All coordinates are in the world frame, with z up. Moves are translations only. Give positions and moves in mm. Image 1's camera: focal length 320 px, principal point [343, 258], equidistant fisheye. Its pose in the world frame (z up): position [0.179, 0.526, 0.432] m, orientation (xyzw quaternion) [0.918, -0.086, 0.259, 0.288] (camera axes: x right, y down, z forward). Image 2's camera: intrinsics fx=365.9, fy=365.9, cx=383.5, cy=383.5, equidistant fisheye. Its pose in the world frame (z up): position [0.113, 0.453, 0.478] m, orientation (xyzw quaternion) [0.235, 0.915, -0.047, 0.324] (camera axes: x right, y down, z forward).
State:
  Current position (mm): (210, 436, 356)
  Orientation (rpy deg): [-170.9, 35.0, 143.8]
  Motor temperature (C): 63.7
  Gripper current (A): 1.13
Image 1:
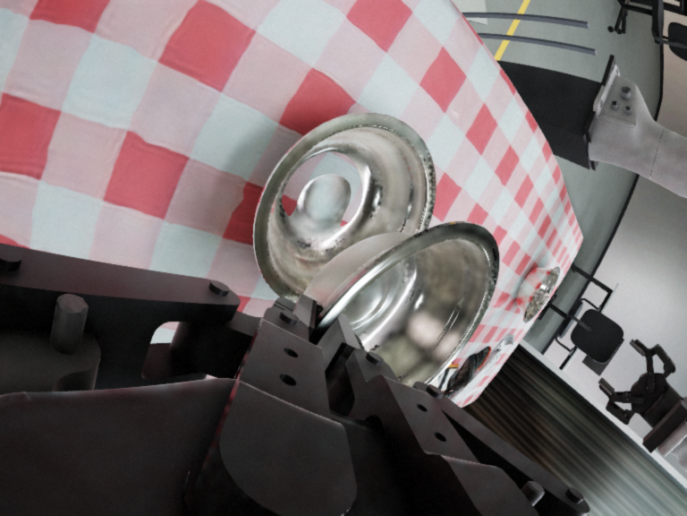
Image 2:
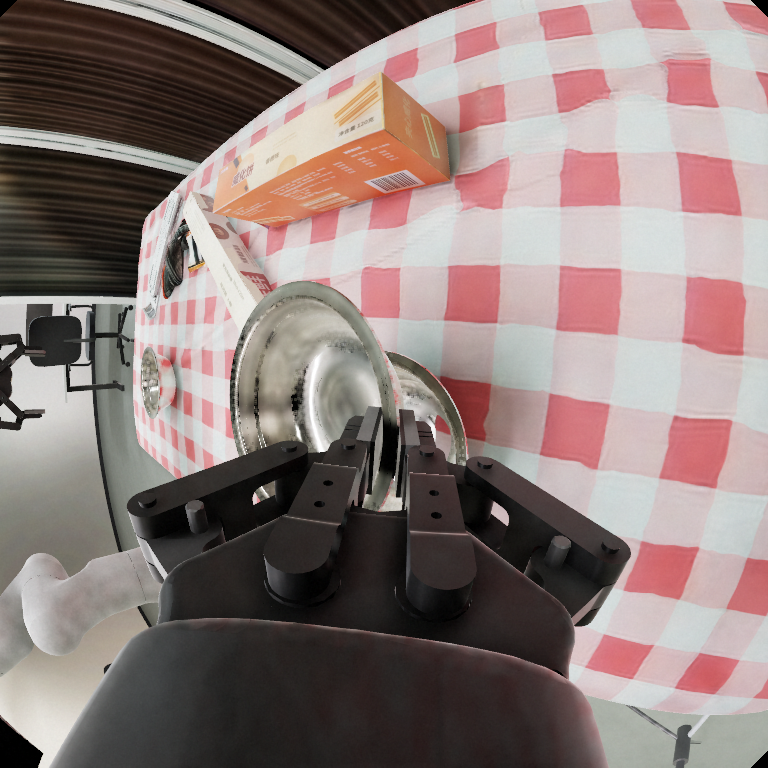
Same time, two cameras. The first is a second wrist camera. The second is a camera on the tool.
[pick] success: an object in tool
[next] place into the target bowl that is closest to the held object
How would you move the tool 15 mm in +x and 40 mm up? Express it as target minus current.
(15, 0, 40)
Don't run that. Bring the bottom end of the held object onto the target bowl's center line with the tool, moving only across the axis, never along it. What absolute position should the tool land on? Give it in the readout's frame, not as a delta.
(233, 461, 356)
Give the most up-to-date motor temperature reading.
63.7 C
